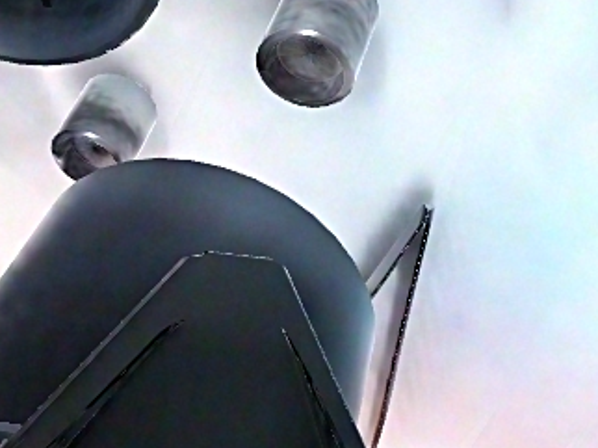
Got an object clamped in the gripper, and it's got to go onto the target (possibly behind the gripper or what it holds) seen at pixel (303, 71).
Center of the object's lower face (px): (198, 302)
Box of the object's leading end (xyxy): [38, 157, 375, 424]
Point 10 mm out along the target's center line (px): (287, 109)
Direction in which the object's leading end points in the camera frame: [0.32, -0.58, 0.75]
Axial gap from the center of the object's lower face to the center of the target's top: 49.4 mm
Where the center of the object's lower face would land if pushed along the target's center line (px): (290, 87)
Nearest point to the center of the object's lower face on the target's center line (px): (211, 289)
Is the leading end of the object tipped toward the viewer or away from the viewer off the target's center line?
Away
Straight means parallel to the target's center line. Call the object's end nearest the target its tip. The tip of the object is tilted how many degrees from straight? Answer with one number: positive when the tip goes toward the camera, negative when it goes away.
-11°
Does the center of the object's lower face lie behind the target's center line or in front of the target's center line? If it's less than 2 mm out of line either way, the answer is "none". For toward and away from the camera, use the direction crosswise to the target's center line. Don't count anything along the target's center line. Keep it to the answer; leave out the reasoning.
Behind
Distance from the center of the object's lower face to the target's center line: 4.8 mm
